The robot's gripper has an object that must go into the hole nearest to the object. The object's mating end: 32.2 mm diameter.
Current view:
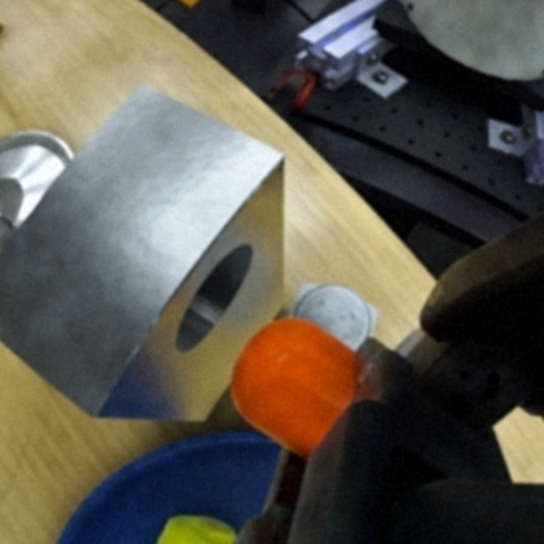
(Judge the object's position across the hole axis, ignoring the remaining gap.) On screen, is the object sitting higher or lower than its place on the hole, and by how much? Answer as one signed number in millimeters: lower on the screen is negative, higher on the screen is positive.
-7 mm

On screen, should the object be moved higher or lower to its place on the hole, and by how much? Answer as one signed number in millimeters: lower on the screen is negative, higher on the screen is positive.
+7 mm

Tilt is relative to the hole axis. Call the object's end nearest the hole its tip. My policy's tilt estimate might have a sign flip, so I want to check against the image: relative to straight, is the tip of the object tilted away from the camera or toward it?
The tip is tilted toward the camera.

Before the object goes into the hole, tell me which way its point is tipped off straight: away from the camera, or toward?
Toward
